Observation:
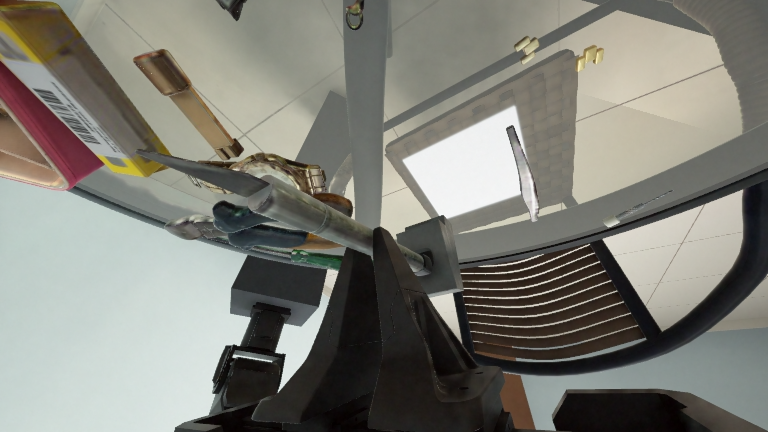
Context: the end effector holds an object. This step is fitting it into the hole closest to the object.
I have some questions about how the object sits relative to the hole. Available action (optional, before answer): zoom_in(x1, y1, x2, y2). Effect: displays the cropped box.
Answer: zoom_in(370, 230, 470, 330)
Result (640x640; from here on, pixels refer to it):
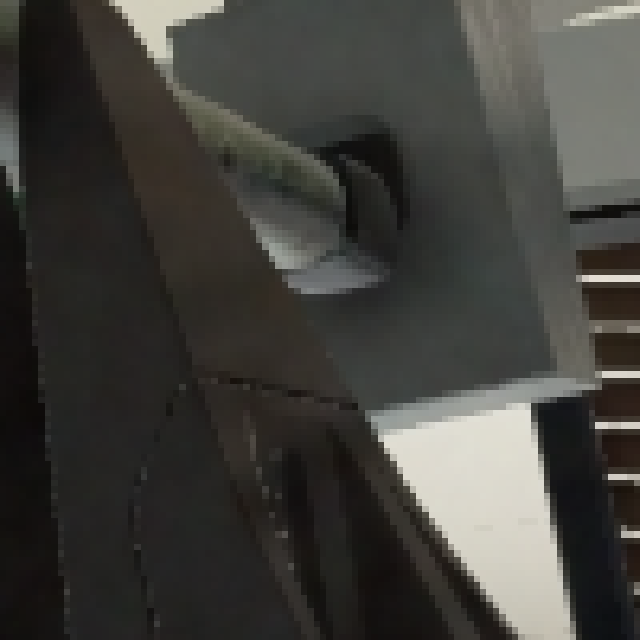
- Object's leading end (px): (341, 233)
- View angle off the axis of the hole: 24.5 degrees
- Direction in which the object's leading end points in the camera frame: [0.52, 0.34, 0.78]
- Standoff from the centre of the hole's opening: 2.4 mm
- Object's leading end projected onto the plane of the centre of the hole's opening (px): (349, 236)
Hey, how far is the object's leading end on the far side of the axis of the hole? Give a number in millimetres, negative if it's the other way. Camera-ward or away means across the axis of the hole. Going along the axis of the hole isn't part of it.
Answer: -4.1
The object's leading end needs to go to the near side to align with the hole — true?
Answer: No
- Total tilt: 1.2 degrees
